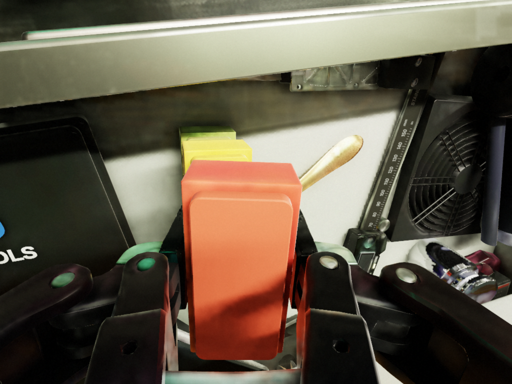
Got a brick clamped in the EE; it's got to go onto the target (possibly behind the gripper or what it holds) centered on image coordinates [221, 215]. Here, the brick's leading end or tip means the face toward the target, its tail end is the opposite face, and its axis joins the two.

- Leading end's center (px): (240, 244)
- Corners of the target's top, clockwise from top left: (189, 158), (250, 156), (246, 261), (195, 268)
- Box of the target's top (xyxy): [189, 156, 250, 268]
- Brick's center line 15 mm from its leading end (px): (239, 271)
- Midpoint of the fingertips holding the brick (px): (240, 222)
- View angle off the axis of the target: 29°
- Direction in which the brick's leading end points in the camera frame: [-0.03, -0.40, 0.92]
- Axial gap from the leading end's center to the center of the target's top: 38.6 mm
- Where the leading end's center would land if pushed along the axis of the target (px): (222, 200)
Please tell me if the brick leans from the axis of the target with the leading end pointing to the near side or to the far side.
Far side
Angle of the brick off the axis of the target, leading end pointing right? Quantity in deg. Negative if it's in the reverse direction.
13
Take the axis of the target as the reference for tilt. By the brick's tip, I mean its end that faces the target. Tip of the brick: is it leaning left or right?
Right.
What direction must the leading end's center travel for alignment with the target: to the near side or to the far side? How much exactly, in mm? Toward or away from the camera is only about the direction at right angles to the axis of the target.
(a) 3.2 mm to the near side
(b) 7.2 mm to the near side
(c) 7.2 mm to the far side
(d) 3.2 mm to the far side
c
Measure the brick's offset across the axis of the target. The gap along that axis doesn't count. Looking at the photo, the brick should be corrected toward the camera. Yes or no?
No
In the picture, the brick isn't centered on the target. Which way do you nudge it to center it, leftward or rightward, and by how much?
Leftward, 3.0 mm
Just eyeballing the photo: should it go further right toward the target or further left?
It should go further left.
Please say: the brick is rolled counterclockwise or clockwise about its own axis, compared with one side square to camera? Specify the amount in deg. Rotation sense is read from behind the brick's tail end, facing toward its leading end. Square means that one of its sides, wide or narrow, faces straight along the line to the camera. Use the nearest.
0°
